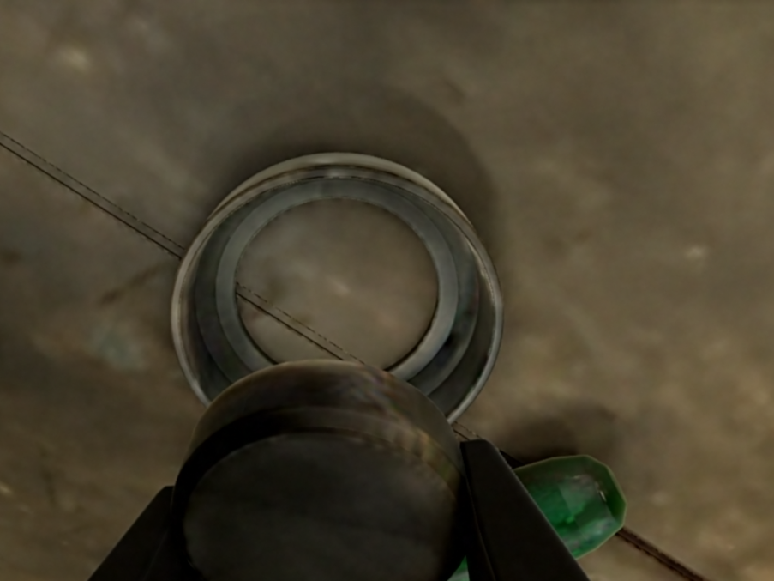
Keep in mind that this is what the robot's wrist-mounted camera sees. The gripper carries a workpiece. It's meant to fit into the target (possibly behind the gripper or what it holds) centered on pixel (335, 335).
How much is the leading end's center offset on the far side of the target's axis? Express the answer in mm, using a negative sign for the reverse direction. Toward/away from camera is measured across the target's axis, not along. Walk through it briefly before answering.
Leading end at (323, 472), target at (335, 335)
Gap along the axis ≈ 54.9 mm
Pushed straight in, it lands at (331, 279)
Its miss has a component of 56.6 px to the near side
Scale that way ≈ 4.93 px/mm
Offset = 56.6 / 4.93 = 11.5 mm
Answer: -11.5
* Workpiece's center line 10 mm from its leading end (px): (320, 535)
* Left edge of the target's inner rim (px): (179, 331)
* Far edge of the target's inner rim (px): (331, 459)
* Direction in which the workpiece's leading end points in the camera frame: [0.05, -0.58, 0.81]
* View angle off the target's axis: 28 degrees
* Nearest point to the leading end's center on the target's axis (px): (330, 544)
